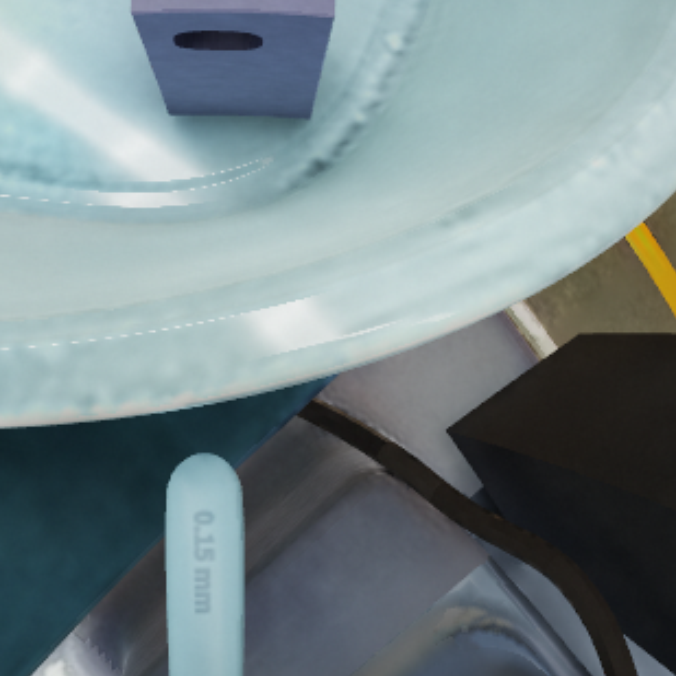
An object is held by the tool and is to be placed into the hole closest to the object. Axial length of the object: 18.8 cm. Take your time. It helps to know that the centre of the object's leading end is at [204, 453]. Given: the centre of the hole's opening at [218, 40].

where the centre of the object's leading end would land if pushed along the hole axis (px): [219, 44]
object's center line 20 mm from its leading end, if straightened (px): [202, 550]

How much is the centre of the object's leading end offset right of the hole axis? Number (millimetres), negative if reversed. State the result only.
0.3

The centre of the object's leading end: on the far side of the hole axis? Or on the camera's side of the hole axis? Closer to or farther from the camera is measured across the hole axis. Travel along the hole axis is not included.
far side

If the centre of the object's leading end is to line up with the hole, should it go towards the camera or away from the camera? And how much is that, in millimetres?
towards, 2.0 mm

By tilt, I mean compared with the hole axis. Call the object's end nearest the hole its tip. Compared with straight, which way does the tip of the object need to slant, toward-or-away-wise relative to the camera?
Toward the camera

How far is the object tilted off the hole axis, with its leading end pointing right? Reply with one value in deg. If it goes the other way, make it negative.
-1

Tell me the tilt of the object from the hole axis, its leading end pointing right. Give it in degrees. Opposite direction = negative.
-1
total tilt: 14°
